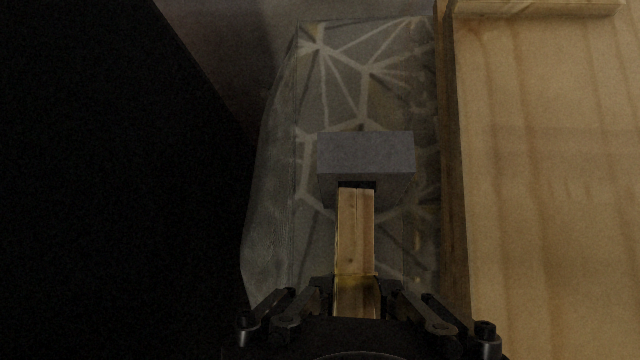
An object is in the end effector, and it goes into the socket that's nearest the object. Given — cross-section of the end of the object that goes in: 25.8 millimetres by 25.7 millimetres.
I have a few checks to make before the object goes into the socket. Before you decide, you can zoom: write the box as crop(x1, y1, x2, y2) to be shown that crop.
crop(270, 160, 470, 360)
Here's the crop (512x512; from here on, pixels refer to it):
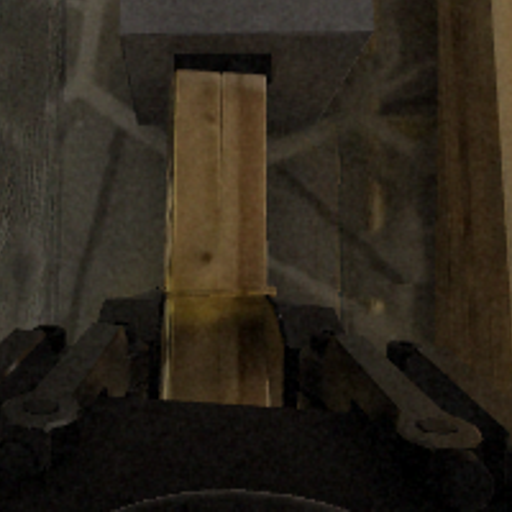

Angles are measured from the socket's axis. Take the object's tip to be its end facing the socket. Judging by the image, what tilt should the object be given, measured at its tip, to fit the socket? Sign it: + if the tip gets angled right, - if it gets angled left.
-1.6°

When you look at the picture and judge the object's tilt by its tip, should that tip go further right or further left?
The tip should go further left.

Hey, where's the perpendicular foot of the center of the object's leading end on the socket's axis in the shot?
[222, 82]

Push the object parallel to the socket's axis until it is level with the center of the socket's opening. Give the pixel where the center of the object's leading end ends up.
[216, 73]

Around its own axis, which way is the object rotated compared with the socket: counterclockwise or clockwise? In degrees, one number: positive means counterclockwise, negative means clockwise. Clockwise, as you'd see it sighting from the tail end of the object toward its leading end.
-8.5

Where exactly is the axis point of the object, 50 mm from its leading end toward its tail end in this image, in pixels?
[214, 277]

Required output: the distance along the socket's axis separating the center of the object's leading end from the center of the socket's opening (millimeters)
3.5 mm

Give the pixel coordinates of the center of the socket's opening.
[222, 69]

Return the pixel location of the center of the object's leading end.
[216, 86]

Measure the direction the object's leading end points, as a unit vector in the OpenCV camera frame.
[0.04, -0.94, 0.34]

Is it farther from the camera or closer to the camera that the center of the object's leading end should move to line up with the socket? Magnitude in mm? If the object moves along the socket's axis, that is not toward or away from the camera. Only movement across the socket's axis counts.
Can't tell exactly from this view: probably between 8.0 mm closer and 3.0 mm farther. I'd look again from closer, or from another side.
